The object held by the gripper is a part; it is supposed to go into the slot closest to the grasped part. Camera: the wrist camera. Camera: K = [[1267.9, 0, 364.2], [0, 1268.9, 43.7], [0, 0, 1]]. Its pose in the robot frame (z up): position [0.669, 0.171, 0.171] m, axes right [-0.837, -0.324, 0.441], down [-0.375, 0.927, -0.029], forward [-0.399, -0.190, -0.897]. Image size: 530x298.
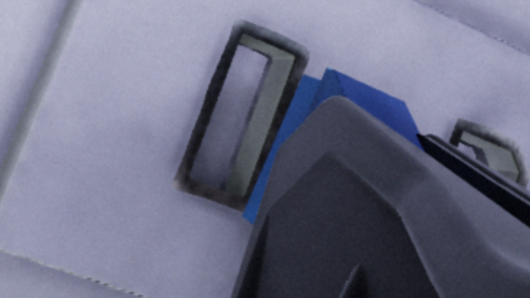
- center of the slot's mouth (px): (244, 115)
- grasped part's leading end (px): (296, 154)
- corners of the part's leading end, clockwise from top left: (303, 73), (350, 94), (289, 235), (241, 216)
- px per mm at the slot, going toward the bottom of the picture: 7.7
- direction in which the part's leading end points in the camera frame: [-0.38, -0.09, 0.92]
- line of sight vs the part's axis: 22°
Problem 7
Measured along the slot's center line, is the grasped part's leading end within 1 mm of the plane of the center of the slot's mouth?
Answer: no
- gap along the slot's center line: 1.56 cm
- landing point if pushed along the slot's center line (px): (249, 149)
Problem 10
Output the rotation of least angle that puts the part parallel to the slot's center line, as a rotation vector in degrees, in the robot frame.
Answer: [8, -1, 0]
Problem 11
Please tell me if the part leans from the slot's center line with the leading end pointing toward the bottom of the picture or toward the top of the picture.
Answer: up
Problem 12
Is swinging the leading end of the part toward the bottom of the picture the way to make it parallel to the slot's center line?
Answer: yes
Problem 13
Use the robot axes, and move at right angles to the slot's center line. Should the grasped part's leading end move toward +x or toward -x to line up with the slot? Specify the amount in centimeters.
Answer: +x, 0.23 cm
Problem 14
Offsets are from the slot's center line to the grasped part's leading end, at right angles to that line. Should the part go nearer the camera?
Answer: Yes
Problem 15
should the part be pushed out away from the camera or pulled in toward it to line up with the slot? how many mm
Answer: pulled in toward the camera, 1.2 mm
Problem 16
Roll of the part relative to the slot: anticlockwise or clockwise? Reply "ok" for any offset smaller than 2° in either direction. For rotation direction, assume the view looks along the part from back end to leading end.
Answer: ok
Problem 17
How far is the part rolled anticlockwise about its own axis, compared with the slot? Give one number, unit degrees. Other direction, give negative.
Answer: -1
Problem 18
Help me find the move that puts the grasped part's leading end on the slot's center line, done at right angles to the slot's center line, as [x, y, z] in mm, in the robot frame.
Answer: [2.3, -3.8, 0.0]
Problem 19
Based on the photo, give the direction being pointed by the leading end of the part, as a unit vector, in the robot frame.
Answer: [-0.02, -0.13, -0.99]
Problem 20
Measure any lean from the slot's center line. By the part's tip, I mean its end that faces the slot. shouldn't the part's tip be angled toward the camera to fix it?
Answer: yes
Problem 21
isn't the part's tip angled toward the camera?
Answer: no
